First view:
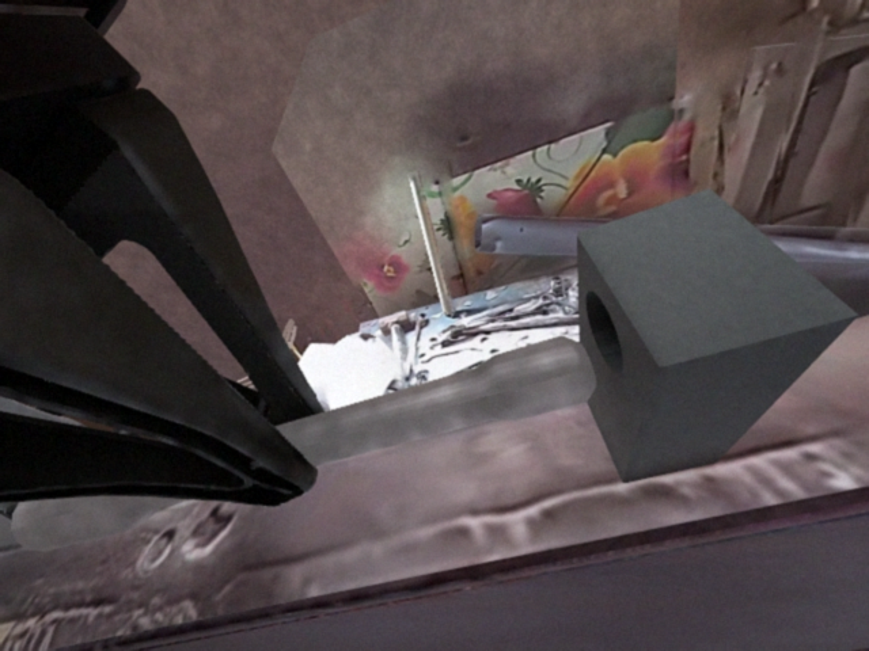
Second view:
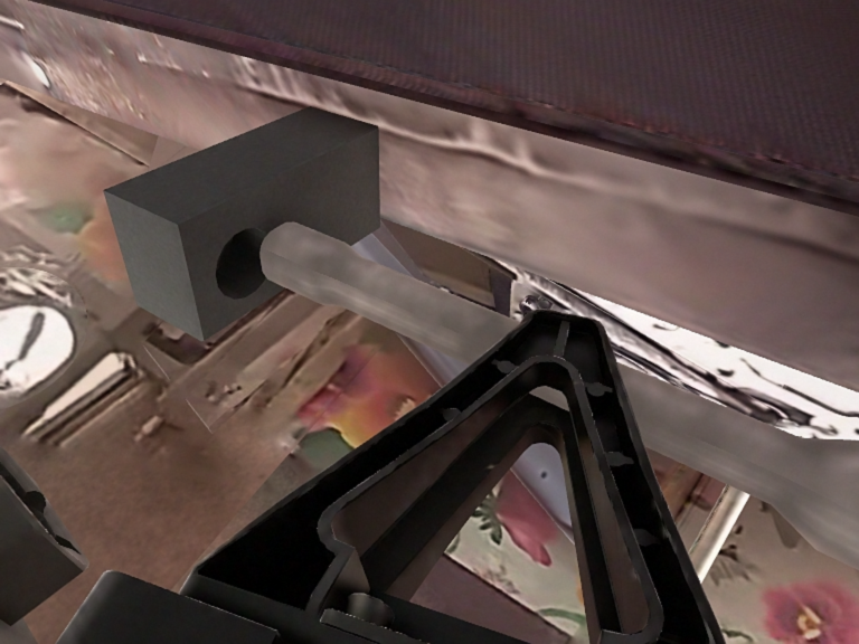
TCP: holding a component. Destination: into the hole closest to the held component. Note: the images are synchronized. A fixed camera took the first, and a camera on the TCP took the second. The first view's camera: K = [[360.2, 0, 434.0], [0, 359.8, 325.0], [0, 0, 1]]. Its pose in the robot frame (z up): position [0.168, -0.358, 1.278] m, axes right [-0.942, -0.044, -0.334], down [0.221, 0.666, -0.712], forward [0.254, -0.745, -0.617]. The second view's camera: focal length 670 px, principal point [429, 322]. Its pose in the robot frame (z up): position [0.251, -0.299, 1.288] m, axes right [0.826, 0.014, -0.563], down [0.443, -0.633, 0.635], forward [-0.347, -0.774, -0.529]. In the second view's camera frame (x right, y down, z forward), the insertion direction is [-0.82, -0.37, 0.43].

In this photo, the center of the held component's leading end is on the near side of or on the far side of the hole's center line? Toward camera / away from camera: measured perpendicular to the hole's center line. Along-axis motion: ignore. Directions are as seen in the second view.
Far side
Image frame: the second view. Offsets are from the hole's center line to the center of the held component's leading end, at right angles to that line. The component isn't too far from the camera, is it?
Yes, it is.
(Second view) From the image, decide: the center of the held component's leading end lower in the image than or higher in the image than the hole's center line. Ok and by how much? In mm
Higher, 6 mm
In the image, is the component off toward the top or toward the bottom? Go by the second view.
Top
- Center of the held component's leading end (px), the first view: [586, 364]
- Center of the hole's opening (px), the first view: [602, 332]
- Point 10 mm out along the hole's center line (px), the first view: [554, 346]
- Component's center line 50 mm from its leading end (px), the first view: [372, 424]
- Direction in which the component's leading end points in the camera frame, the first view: [0.94, -0.30, -0.17]
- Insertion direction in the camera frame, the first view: [0.94, -0.30, -0.17]
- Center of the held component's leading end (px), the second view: [275, 248]
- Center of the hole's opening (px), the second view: [245, 264]
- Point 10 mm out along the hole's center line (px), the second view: [276, 278]
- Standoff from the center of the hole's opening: 4 mm
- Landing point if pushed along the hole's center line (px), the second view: [262, 242]
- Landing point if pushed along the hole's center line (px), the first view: [608, 359]
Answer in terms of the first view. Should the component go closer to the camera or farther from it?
Closer
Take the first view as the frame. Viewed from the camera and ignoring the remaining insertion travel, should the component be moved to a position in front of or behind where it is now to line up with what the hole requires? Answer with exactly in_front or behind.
in_front
